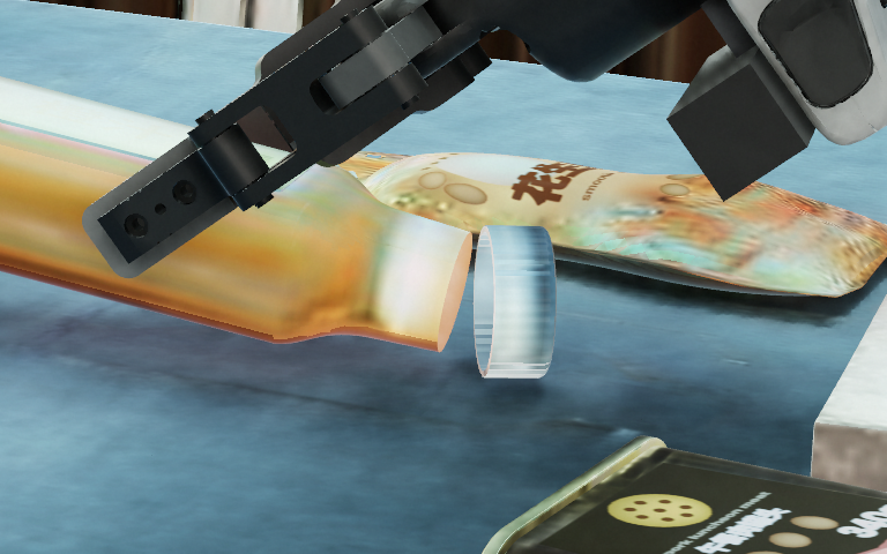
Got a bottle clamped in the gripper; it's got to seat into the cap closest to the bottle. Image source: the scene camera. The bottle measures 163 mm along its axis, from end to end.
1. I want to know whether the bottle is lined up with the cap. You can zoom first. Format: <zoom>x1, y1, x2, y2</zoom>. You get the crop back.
<zoom>160, 70, 540, 450</zoom>
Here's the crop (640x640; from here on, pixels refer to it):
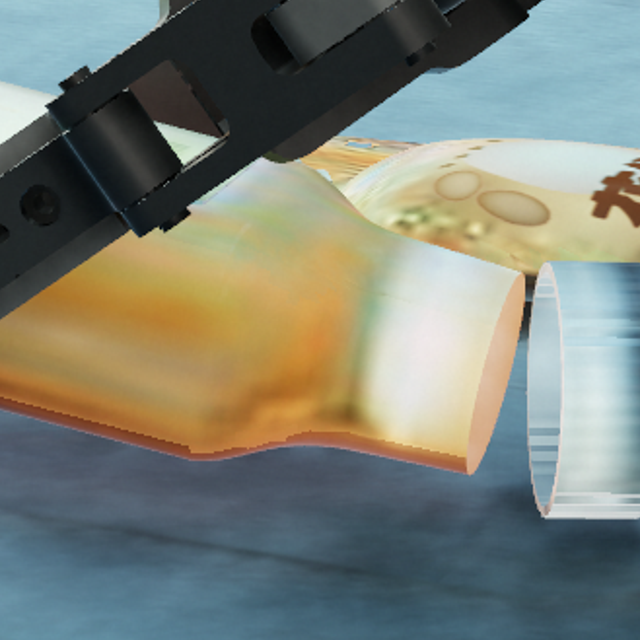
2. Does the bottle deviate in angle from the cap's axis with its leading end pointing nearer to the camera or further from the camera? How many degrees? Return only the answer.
15° nearer
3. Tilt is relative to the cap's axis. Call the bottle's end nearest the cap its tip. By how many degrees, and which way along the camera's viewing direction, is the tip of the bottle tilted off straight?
15° toward the camera
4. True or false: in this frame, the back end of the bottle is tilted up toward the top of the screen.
True
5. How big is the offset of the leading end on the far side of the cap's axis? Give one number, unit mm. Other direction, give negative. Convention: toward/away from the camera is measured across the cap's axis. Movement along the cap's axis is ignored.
+2.1
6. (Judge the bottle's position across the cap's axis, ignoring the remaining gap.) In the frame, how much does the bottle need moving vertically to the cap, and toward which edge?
2.3 mm, toward the bottom edge
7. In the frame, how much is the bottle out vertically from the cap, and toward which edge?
2.3 mm, toward the top edge
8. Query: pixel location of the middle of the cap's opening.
(544, 389)
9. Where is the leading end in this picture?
(496, 373)
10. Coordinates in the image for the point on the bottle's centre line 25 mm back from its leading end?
(344, 334)
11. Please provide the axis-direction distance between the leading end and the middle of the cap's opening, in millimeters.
7.5
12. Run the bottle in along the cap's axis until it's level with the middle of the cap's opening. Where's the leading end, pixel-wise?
(543, 374)
